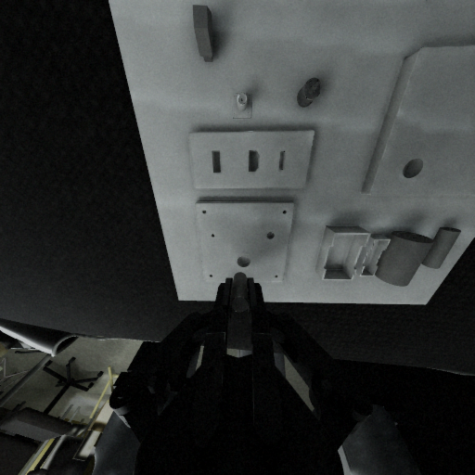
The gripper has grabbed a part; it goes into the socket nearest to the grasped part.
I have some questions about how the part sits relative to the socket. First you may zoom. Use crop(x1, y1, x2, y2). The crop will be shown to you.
crop(180, 250, 280, 350)
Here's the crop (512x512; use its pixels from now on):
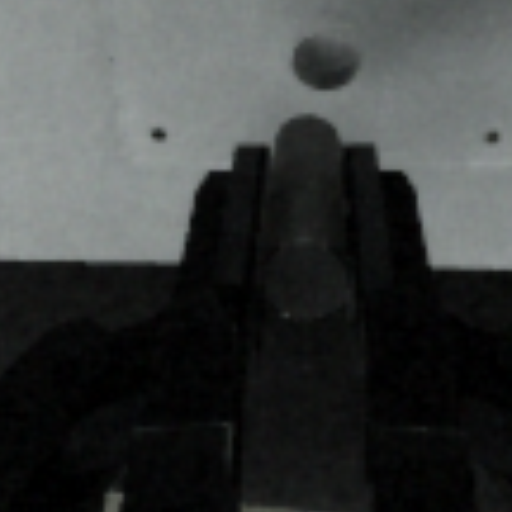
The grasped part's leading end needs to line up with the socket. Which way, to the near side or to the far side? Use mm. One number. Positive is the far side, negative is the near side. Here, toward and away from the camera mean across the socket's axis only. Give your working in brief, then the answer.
Leading end at [307, 145], socket at [325, 62]
Gap along the axis ≈ 20.8 mm
Pushed straight in, it lands at [308, 92]
Its miss has a component of 30.4 px to the far side
Scale that way ≈ 3.21 px/mm
Offset = 30.4 / 3.21 = 9.5 mm
Answer: -9.5
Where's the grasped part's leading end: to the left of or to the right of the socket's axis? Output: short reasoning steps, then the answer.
Leading end at [307, 145], socket at [325, 62]
Gap along the axis ≈ 20.8 mm
Pushed straight in, it lands at [308, 92]
Its miss has a component of 17.5 px left
Scale that way ≈ 3.86 px/mm
Offset = 17.5 / 3.86 = 4.5 mm
Answer: left
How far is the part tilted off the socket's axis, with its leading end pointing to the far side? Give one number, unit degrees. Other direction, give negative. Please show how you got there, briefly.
Leading end at [307, 145]
30 mm back along its center line: [305, 218]
If it were straight, that would be at [305, 244]
The difference has a component of 23.5 px to the near side
At about 3.73 px/mm, that's 23.5 / 3.73 = 6.3 mm
Its rear end leans asin(6.3 / 30) = 12° that way, so its leading end points to the far side
Answer: 12
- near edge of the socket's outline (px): [326, 33]
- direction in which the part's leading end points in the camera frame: [0.03, -0.22, 0.98]
